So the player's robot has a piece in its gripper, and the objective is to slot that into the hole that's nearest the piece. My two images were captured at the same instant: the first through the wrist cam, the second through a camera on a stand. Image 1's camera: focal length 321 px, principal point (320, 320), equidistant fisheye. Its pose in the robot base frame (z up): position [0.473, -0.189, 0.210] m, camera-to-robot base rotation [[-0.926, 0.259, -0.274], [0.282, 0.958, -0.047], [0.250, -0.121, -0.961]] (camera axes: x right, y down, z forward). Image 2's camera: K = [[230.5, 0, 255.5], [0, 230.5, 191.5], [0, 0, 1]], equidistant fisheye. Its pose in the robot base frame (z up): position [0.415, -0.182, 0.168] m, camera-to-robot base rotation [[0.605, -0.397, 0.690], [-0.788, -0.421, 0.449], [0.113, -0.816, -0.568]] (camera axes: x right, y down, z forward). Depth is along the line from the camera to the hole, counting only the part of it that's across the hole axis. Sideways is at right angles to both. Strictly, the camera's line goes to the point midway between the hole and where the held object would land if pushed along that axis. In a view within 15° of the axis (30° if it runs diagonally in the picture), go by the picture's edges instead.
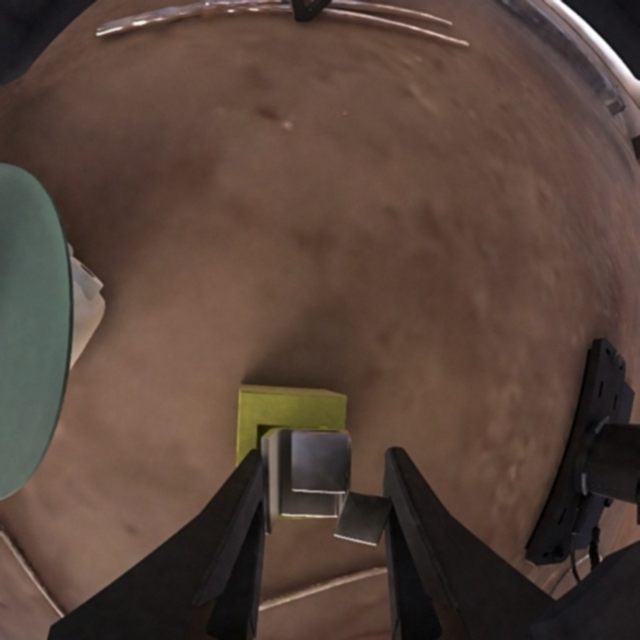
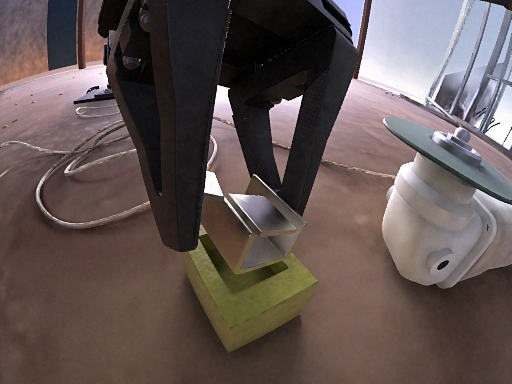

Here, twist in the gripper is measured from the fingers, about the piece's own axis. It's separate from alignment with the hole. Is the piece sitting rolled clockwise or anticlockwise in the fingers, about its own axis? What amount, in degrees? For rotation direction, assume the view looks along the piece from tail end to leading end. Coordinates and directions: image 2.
0°

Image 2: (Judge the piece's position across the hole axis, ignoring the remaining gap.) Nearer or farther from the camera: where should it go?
farther

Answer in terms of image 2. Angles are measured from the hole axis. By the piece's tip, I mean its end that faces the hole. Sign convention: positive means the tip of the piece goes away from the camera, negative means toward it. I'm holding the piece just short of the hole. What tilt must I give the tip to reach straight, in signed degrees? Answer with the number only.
7

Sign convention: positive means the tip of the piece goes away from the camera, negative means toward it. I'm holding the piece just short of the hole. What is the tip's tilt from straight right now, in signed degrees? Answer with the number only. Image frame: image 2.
-7

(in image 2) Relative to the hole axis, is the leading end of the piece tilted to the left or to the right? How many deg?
14° left

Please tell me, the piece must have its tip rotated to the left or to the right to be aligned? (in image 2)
To the right.

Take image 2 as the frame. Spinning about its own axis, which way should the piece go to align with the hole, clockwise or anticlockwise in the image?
It should go clockwise.

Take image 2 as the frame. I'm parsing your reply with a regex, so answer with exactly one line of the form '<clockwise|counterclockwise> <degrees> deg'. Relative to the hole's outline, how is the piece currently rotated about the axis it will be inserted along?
counterclockwise 3 deg
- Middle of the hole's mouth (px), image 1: (290, 466)
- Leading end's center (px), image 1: (309, 473)
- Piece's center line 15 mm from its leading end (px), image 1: (306, 487)
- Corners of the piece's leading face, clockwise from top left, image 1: (273, 427), (345, 428), (343, 514), (274, 512)
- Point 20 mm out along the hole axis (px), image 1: (301, 485)
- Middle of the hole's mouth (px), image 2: (241, 252)
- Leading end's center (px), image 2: (237, 236)
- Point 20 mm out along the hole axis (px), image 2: (245, 217)
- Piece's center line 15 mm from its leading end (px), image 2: (251, 204)
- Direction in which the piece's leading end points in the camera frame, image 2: [-0.35, 0.83, 0.43]
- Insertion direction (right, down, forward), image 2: [-0.11, 0.82, 0.57]
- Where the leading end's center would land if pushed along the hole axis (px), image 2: (235, 259)
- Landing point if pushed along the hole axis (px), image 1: (301, 461)
